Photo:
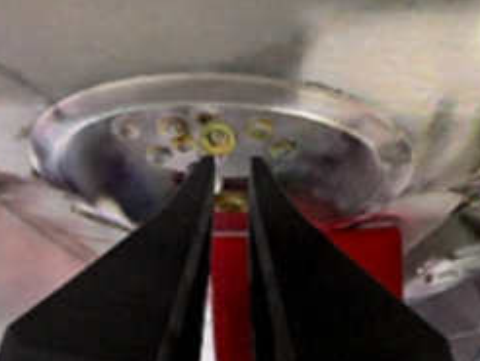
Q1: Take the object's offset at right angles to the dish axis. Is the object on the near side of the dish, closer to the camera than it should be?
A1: Yes
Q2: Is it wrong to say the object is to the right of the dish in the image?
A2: No
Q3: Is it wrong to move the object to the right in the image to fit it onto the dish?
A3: Yes
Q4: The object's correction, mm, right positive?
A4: -3.5 mm
